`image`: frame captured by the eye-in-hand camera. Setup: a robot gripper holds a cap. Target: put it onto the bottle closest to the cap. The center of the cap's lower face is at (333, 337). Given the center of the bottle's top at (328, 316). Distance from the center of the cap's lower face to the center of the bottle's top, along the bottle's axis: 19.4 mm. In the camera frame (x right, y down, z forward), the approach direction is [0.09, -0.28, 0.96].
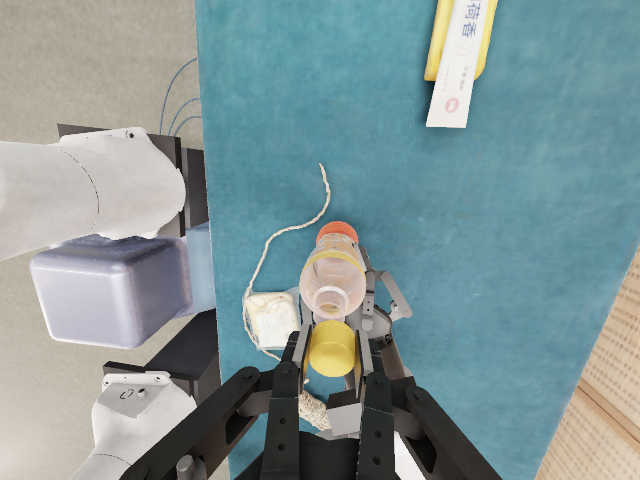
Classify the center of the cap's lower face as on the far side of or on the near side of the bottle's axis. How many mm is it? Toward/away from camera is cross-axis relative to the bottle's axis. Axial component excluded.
Far side, 4.0 mm
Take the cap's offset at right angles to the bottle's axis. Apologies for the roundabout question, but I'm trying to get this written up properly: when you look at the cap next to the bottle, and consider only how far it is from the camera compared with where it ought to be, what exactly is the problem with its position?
It's too far from the camera
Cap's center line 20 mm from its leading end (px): (331, 360)
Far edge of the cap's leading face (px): (331, 353)
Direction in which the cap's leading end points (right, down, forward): [0.10, -0.36, 0.93]
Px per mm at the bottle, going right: 1.3
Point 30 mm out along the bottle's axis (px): (326, 342)
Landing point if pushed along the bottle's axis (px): (333, 321)
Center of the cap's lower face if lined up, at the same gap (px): (327, 332)
